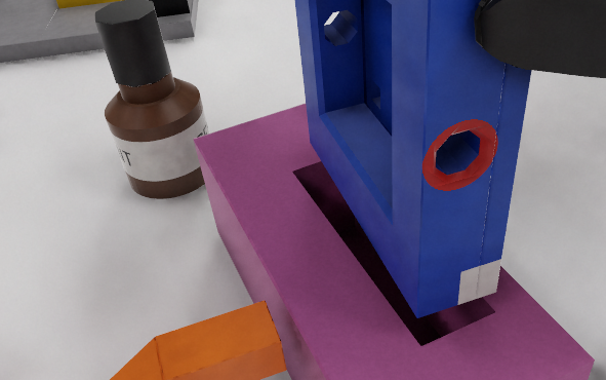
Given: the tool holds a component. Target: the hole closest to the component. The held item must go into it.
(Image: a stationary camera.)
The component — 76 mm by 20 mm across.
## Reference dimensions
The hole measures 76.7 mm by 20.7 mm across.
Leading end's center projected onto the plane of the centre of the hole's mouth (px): (388, 227)
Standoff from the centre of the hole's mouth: 8 mm
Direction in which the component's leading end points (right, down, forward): [0.08, 0.76, 0.64]
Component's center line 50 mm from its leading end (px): (387, 31)
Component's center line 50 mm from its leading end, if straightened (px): (385, 31)
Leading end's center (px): (388, 205)

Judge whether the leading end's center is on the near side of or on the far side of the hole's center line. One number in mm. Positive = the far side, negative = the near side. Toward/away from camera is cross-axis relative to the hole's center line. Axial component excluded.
+2

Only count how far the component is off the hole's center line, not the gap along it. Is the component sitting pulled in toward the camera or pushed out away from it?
Pushed out away from the camera, 2 mm.
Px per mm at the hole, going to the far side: 2.5
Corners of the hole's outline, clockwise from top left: (292, 171), (349, 151), (496, 312), (421, 346)
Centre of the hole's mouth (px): (379, 231)

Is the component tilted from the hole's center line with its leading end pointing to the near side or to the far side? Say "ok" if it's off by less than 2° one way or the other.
ok

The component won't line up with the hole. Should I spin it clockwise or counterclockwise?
Spin it 6° counterclockwise.

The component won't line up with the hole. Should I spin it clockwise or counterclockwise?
Spin it 6° counterclockwise.
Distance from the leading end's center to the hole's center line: 3 mm
